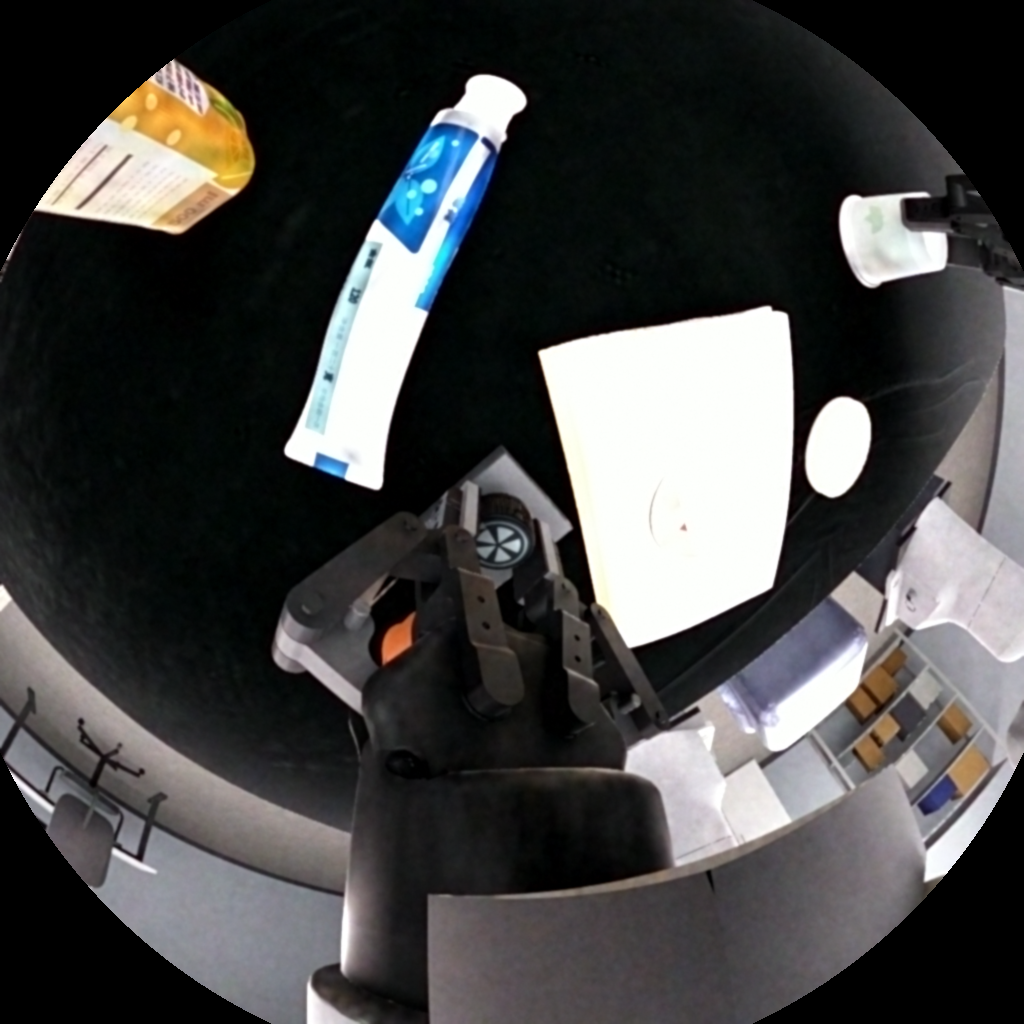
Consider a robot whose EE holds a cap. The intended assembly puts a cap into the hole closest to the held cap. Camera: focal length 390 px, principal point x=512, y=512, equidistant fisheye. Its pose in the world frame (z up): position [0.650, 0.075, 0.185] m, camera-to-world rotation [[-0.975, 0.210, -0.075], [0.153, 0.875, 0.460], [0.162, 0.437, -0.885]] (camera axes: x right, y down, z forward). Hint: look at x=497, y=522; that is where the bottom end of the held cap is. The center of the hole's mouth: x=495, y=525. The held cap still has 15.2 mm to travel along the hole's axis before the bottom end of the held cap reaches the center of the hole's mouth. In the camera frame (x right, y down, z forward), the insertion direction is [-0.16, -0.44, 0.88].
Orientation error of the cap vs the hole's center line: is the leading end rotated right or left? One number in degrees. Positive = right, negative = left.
+8.7

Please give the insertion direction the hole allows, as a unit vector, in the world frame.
[0.00, 0.00, -1.00]

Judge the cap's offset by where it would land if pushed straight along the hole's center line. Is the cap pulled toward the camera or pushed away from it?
pulled

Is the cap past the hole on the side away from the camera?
No

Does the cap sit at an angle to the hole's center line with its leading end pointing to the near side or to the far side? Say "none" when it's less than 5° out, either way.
near side

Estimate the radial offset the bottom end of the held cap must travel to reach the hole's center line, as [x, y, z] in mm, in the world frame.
[0.6, 10.1, 0.0]

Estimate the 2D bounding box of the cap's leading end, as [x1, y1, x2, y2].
[463, 492, 532, 548]

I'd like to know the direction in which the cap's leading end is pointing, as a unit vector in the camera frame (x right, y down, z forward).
[-0.04, -0.57, 0.82]

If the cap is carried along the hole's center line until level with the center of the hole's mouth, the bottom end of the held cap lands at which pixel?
x=493, y=507
